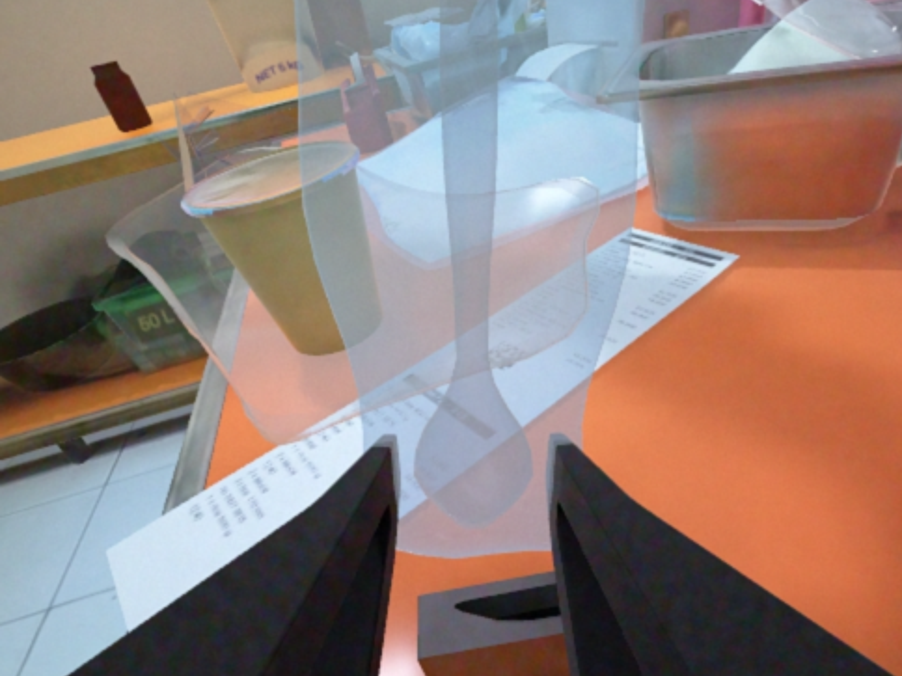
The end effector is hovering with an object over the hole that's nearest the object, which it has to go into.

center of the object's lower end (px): (474, 549)
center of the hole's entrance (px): (547, 600)
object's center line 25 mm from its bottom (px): (473, 474)
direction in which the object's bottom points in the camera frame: [0.00, 0.83, 0.56]
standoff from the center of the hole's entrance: 30.1 mm
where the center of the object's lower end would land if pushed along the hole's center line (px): (495, 614)
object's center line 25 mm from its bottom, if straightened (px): (451, 478)

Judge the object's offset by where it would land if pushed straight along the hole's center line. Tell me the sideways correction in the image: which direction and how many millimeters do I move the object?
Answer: Right, 14.3 mm

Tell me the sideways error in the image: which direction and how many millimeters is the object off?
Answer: Left, 14.3 mm

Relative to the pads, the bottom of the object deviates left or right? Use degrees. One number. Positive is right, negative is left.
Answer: 0

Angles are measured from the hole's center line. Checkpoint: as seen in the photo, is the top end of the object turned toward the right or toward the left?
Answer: right

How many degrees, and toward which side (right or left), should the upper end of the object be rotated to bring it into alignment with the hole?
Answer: 11° to the left

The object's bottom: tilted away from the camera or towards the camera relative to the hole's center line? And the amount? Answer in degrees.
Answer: 0 deg

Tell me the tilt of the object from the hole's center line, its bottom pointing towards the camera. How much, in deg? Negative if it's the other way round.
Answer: 0
